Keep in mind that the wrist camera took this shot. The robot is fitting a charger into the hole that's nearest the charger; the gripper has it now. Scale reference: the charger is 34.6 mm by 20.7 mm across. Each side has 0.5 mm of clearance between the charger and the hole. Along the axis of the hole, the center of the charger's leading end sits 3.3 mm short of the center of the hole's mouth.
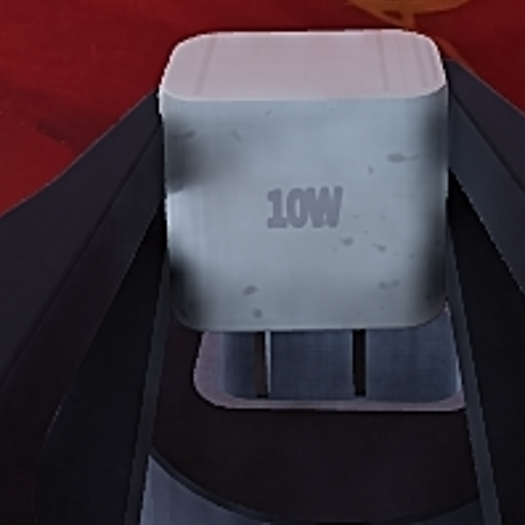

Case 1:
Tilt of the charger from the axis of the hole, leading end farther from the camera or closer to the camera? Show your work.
Leading end at [311, 384]
30 mm back along its center line: [306, 178]
If it were straight, that would be at [310, 172]
The difference has a component of 5.8 px closer to the camera
At about 3.75 px/mm, that's 5.8 / 3.75 = 1.5 mm
Its rear end leans asin(1.5 / 30) = 3° that way, so its leading end points farther from the camera
Final answer: farther

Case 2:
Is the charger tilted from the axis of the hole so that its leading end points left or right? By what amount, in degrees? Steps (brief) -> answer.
Leading end at [311, 384]
30 mm back along its center line: [306, 178]
If it were straight, that would be at [310, 172]
The difference has a component of 3.8 px left
At about 7.81 px/mm, that's 3.8 / 7.81 = 0.5 mm
Its rear end leans asin(0.5 / 30) = 1° that way, so its leading end points right
Final answer: right, 1 degree

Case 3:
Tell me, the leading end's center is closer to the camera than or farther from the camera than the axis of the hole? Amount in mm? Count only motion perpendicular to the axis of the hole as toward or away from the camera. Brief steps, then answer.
Leading end at [311, 384], hole at [339, 348]
Gap along the axis ≈ 3.3 mm
Pushed straight in, it lands at [311, 407]
Its miss has a component of 58.7 px closer to the camera
Scale that way ≈ 4.9 px/mm
Offset = 58.7 / 4.9 = 12.0 mm
Final answer: closer, 12.0 mm

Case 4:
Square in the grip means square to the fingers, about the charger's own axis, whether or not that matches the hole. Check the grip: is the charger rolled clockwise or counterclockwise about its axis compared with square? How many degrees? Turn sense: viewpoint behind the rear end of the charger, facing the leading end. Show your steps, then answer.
Across its leading end, its midline runs from [258, 385] to [364, 383]
Square in the fingers, that would run from [258, 386] to [364, 382]
So it's rolled about 1° clockwise
Final answer: clockwise, 1 degree

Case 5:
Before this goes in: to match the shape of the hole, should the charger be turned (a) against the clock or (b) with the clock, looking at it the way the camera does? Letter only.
b
